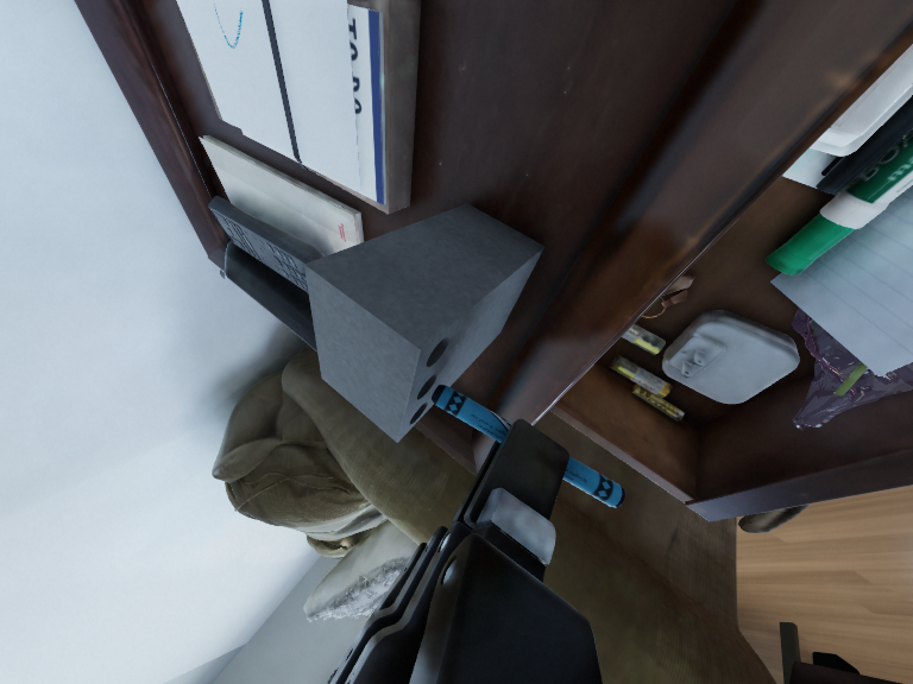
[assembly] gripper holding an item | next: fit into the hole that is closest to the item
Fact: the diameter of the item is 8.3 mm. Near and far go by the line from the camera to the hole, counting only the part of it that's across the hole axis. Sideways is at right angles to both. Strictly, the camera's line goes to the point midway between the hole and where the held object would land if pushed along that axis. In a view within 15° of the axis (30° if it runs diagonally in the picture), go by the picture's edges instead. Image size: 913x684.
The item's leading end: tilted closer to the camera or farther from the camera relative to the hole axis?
closer

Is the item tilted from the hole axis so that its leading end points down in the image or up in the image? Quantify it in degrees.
down, 7°
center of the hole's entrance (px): [427, 386]
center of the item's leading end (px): [434, 391]
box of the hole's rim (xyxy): [416, 373, 437, 399]
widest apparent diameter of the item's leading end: 19 px
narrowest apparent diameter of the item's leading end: 1 px
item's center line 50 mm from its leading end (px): [552, 459]
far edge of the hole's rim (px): [430, 388]
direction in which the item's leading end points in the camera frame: [-0.87, -0.49, 0.06]
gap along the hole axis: 3 mm
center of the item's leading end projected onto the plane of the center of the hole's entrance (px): [428, 387]
